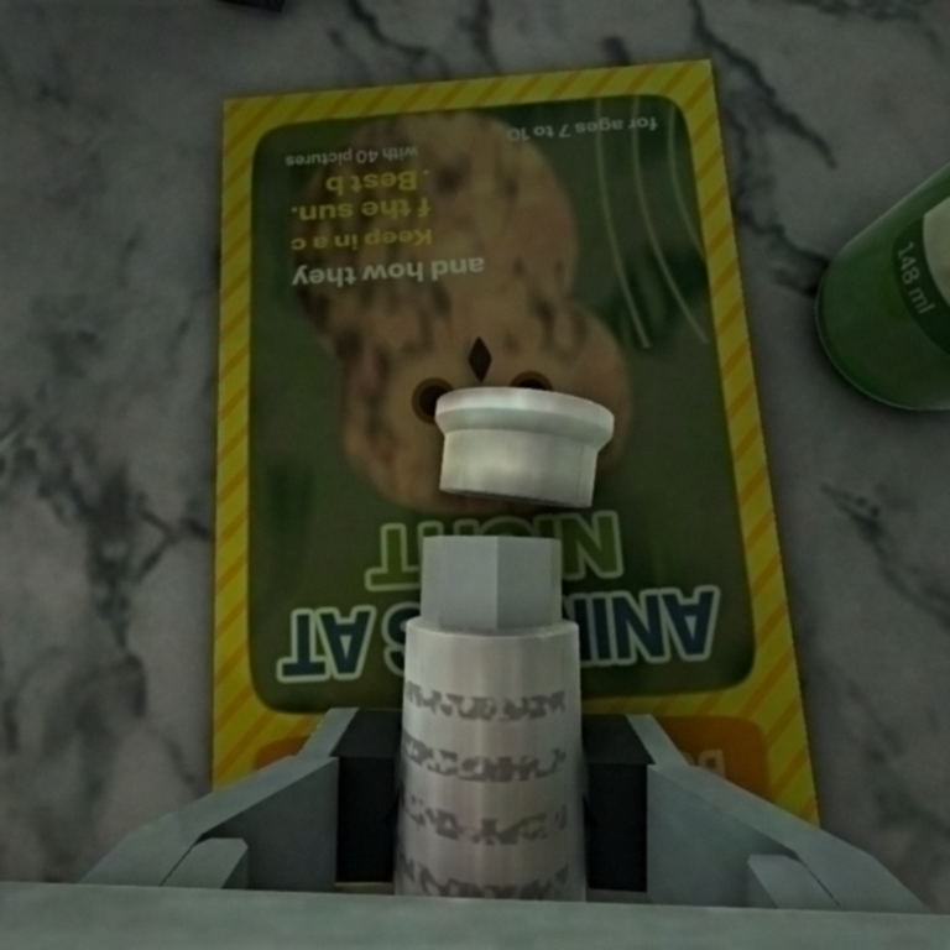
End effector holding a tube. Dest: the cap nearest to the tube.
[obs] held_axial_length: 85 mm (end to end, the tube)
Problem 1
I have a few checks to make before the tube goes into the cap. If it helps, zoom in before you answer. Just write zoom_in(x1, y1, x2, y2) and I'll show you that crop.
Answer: zoom_in(260, 250, 830, 820)
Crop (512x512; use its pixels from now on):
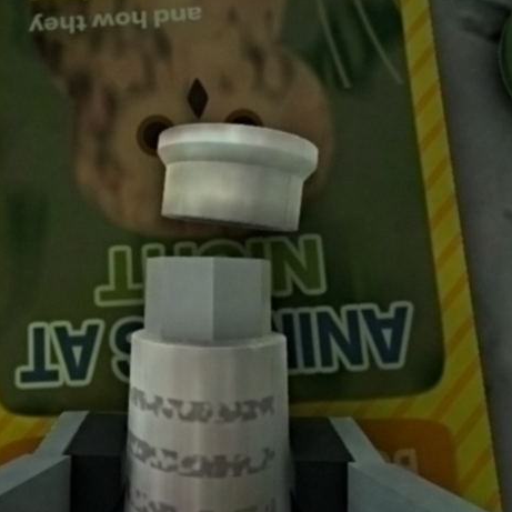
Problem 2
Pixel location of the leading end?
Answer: [208, 258]
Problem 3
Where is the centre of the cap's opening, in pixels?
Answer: [228, 223]
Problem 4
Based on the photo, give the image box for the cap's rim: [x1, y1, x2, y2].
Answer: [170, 216, 288, 230]
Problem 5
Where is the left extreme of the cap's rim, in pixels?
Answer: [169, 216]
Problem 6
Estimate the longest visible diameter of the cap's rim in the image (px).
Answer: 119 px
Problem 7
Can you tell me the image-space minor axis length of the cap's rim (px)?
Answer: 5 px
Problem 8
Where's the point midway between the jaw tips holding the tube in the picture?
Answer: [206, 446]
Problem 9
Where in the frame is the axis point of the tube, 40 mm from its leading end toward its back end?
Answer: [206, 487]
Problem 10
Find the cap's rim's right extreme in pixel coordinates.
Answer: [288, 230]
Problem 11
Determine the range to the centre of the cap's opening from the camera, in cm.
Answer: 8.5 cm
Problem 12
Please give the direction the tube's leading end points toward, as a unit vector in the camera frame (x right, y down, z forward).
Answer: [0.02, -0.98, 0.18]
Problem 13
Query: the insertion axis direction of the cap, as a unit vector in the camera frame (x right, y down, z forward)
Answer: [0.12, -0.99, 0.08]
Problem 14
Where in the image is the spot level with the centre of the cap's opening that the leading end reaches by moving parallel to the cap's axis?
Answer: [213, 220]
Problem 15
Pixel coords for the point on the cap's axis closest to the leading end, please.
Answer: [224, 259]
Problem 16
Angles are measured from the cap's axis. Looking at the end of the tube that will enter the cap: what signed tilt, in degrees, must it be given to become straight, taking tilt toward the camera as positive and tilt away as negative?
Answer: 5°
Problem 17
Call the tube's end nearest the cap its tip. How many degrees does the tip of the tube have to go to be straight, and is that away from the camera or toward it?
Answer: 5°, toward the camera
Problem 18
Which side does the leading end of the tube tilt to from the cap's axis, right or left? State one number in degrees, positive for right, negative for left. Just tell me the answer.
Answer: -6
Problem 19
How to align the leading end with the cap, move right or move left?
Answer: Right
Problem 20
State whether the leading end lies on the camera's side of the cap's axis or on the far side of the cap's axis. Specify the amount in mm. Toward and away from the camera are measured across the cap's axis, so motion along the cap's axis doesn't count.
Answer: Can't tell exactly from this view: probably between 18.0 mm to the camera's side and 4.0 mm to the far side. A closer look or another angle would help.
